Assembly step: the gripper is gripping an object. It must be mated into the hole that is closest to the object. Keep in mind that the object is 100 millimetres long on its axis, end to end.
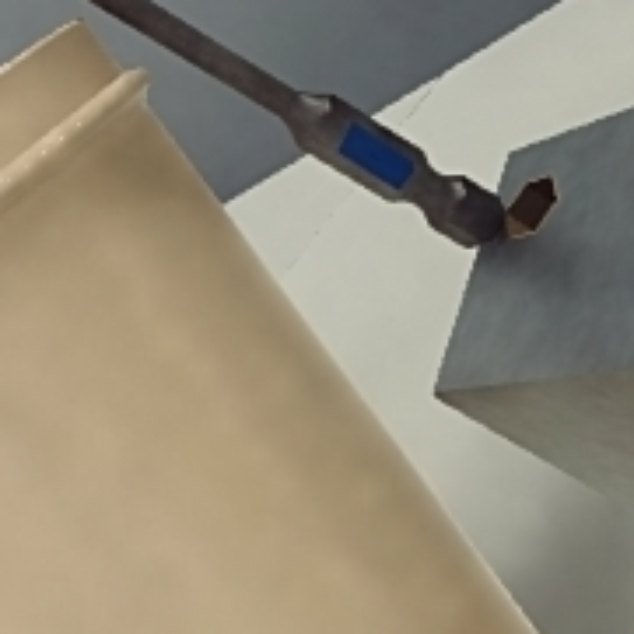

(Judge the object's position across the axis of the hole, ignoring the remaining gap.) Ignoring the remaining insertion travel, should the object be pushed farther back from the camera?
No.
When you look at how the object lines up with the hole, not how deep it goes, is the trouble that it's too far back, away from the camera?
Yes
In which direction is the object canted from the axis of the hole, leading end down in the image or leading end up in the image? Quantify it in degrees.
0°
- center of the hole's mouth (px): (530, 207)
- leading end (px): (489, 227)
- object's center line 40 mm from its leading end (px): (204, 52)
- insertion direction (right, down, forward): [0.85, 0.48, 0.21]
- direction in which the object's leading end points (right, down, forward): [0.85, 0.48, 0.21]
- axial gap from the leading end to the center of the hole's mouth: 0.0005 m
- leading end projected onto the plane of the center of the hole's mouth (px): (492, 229)
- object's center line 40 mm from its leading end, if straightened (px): (204, 51)
